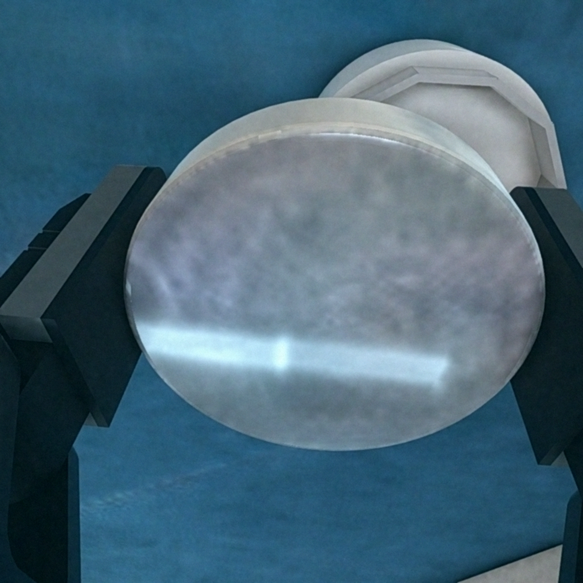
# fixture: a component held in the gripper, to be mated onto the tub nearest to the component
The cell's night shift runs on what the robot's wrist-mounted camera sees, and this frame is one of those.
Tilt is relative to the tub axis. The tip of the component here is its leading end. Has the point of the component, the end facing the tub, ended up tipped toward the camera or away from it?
Toward the camera

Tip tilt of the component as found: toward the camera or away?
As found, the tip is tilted 3° toward the camera.

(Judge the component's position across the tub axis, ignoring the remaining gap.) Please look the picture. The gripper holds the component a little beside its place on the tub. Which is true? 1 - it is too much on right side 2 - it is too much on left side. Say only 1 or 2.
2

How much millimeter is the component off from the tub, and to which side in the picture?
19.8 mm to the left
